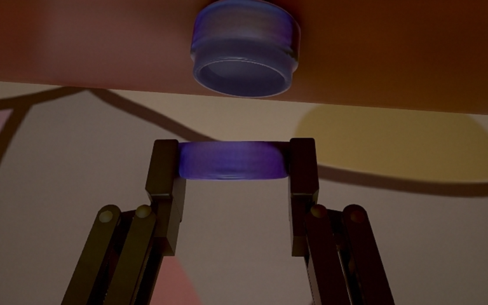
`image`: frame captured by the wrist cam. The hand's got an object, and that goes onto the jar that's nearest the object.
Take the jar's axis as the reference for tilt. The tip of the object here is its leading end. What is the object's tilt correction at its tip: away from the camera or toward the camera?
The tip needs 13° away from the camera.
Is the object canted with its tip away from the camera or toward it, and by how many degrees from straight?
Tip toward the camera, 13°
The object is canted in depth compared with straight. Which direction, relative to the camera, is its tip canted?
Toward the camera
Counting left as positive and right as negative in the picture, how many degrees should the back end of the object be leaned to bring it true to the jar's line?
7°
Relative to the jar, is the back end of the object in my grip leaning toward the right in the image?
Yes
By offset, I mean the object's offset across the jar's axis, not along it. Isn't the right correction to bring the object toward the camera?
Yes
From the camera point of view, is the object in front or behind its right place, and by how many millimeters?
Behind, 3.7 mm
